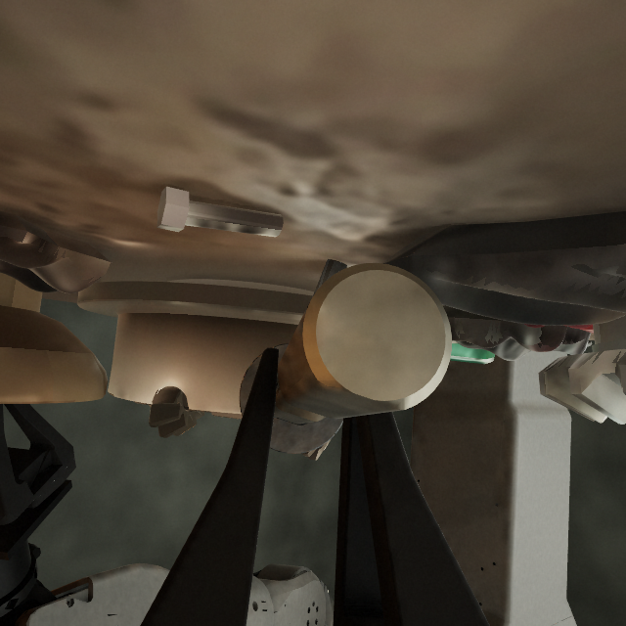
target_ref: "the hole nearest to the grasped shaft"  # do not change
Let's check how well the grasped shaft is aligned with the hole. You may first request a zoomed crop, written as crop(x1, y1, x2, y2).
crop(210, 310, 360, 460)
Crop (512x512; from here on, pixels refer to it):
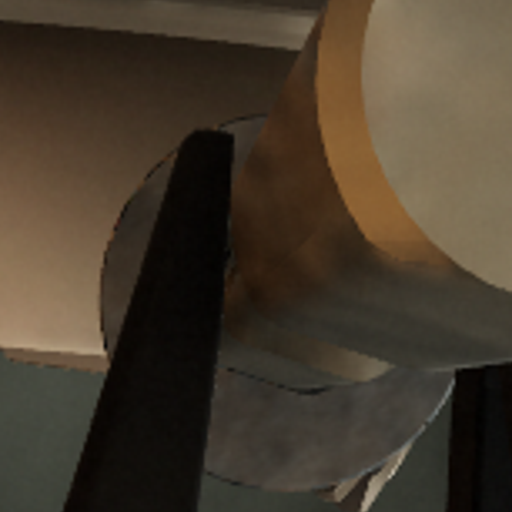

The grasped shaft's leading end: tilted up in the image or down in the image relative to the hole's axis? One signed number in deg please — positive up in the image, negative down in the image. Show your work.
Leading end at (274,302)
50 mm back along its center line: (328,263)
If it were straight, that would be at (226,336)
The difference has a component of 72.8 px up in the image
At about 12.31 px/mm, that's 72.8 / 12.31 = 5.9 mm
Its back end leans asin(5.9 / 50) = 7° that way, so its leading end points down in the image
Final answer: -7

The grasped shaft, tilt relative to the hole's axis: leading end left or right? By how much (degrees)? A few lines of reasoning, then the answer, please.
Leading end at (274,302)
50 mm back along its center line: (328,263)
If it were straight, that would be at (226,336)
The difference has a component of 100.6 px right
At about 12.12 px/mm, that's 100.6 / 12.12 = 8.3 mm
Its back end leans asin(8.3 / 50) = 10° that way, so its leading end points left
Final answer: left, 10 degrees

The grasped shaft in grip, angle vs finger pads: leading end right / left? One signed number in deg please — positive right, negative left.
0

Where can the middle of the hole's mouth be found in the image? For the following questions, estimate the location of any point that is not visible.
(285,299)

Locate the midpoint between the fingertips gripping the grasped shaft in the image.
(360,159)

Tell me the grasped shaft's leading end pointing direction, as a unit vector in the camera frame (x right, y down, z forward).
[-0.13, 0.23, 0.96]

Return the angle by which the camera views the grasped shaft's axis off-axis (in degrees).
6 degrees

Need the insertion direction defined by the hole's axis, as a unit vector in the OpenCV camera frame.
[0.03, 0.11, 0.99]

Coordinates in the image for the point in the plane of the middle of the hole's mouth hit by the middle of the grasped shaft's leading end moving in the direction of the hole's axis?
(281,297)

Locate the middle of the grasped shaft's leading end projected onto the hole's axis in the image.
(278,304)
